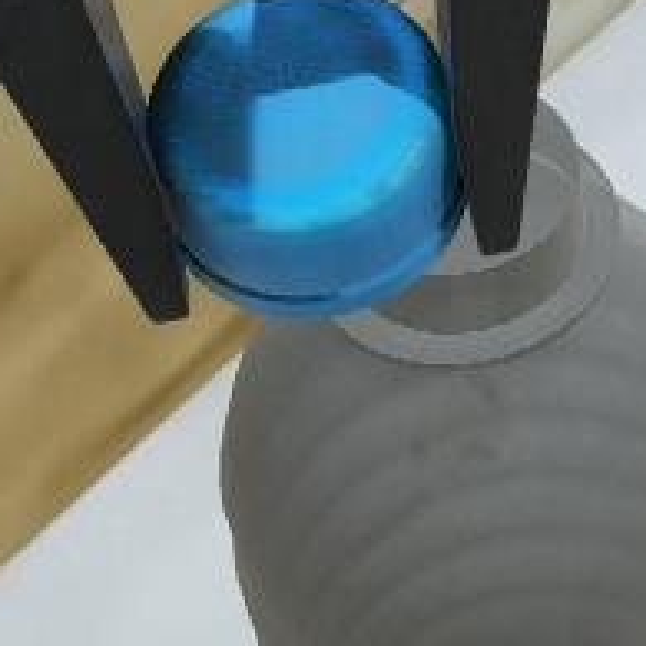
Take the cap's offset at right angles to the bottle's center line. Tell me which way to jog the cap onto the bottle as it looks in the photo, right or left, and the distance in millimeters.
Right, 14.5 millimeters
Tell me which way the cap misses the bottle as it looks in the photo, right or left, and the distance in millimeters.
Left, 14.5 millimeters
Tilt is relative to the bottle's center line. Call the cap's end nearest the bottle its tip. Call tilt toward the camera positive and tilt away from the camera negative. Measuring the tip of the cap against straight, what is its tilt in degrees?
-4°
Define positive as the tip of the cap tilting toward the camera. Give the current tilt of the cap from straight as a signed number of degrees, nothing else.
-4
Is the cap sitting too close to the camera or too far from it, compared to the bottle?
Too close
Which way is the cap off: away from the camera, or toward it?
toward
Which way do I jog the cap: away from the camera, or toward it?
away
